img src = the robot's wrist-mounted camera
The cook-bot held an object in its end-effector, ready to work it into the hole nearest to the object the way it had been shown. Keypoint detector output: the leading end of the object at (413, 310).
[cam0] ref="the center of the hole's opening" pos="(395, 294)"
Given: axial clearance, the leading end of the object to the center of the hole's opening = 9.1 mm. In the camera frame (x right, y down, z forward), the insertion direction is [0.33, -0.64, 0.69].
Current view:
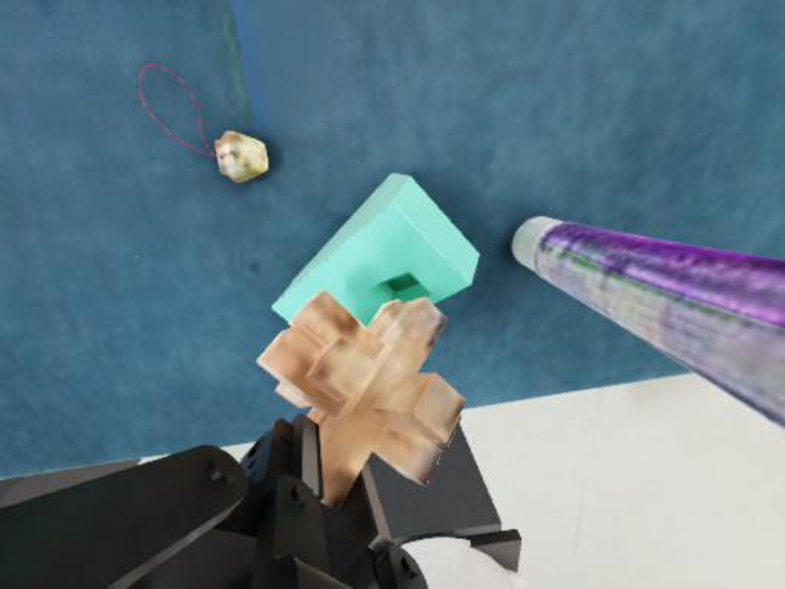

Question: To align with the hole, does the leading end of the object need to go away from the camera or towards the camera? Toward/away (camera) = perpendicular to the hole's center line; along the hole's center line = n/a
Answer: Away
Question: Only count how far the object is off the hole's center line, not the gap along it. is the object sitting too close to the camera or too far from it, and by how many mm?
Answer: too close to the camera, 5.4 mm
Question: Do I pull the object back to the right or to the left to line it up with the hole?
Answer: left
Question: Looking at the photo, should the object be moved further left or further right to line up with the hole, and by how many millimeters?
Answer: Further left, 9.8 mm
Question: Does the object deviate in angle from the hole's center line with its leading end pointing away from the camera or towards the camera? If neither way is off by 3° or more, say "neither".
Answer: Towards
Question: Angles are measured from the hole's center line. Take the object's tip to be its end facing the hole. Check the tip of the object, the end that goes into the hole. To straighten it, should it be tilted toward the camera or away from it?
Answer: Away from it
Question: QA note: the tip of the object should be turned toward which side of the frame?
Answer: Left
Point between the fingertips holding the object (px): (313, 470)
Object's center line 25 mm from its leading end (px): (381, 360)
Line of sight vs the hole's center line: 46°
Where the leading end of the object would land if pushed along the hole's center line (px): (419, 296)
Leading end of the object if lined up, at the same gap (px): (388, 308)
